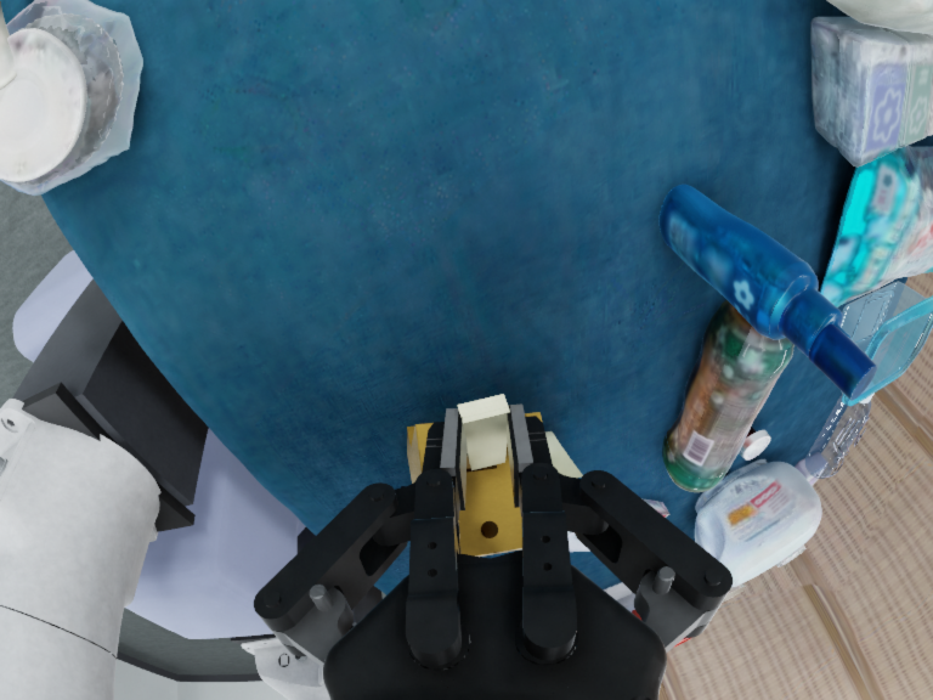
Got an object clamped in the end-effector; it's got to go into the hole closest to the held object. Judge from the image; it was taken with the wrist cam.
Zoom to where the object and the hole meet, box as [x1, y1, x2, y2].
[410, 380, 550, 520]
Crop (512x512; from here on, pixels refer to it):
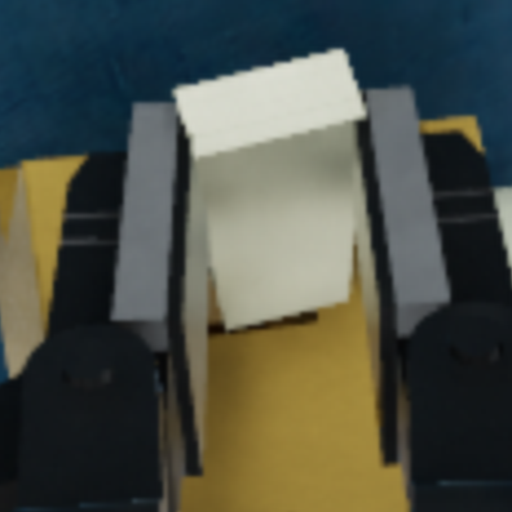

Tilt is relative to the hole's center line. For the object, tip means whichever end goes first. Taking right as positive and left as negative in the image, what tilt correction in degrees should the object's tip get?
-13°

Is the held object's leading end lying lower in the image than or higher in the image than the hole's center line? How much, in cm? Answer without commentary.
0.0 cm

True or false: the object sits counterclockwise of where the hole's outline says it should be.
True.

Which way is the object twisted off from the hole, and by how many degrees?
Counterclockwise, 4°

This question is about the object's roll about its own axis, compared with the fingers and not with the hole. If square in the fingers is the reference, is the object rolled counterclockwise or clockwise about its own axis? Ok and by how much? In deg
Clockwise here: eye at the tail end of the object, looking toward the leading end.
11° counterclockwise
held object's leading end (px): x=280, y=290
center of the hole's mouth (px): x=248, y=300
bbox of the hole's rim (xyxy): [178, 262, 319, 338]
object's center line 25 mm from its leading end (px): x=278, y=241
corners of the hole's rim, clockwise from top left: x=178, y=277, x=308, y=262, x=319, y=322, x=187, y=338
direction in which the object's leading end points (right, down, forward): [0.06, 0.48, 0.87]
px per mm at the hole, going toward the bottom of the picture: 6.4
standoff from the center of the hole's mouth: 0.5 cm
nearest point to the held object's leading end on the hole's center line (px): x=255, y=291
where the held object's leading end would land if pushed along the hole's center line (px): x=273, y=299
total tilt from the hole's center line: 13°
